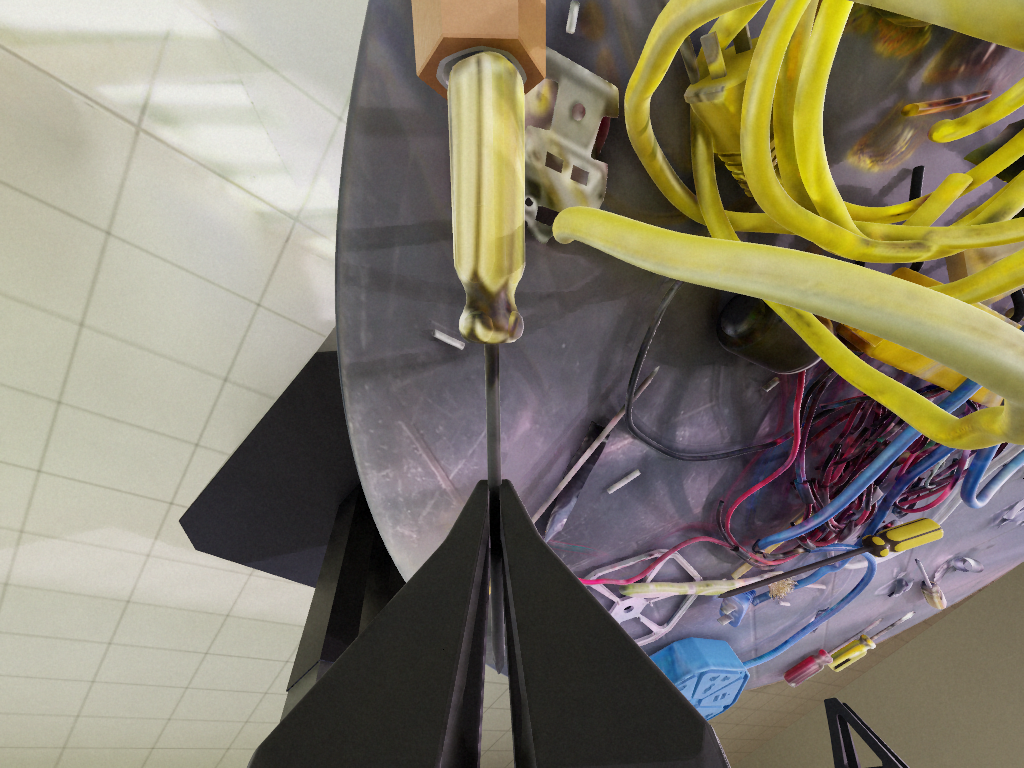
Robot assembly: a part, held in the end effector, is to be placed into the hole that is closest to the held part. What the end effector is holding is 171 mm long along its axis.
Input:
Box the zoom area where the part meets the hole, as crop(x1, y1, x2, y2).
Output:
crop(230, 0, 720, 490)
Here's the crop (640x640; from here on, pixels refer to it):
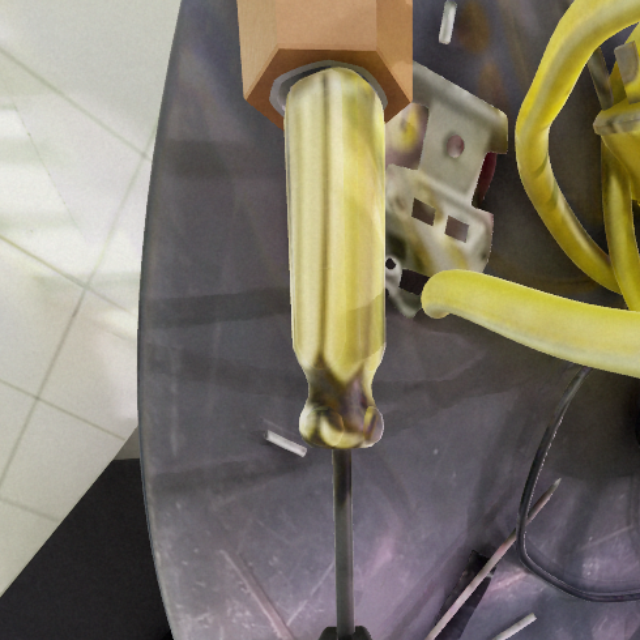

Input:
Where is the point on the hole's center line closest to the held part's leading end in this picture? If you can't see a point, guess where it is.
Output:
(329, 103)

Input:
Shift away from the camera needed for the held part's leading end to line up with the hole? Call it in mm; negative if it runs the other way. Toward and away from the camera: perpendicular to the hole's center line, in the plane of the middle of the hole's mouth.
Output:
5.0

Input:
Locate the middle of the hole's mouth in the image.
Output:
(329, 101)

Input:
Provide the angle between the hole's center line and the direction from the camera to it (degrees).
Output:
62 degrees

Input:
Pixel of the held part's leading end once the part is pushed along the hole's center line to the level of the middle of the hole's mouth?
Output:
(333, 84)

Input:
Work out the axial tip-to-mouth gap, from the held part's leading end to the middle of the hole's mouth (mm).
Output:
0.2 mm

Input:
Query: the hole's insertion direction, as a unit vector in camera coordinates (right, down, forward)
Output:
[-0.02, -0.98, -0.22]

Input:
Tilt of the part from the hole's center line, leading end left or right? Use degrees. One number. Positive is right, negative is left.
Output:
1

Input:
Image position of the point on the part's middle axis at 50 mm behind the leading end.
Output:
(340, 371)

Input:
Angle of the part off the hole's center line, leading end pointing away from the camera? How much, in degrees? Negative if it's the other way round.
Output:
2

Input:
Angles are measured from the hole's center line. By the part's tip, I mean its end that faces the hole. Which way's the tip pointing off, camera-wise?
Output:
Away from the camera.

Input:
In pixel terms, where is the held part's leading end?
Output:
(333, 86)

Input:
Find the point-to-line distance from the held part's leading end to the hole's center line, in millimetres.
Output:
5.1 mm

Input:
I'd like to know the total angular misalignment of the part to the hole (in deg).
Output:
3 degrees
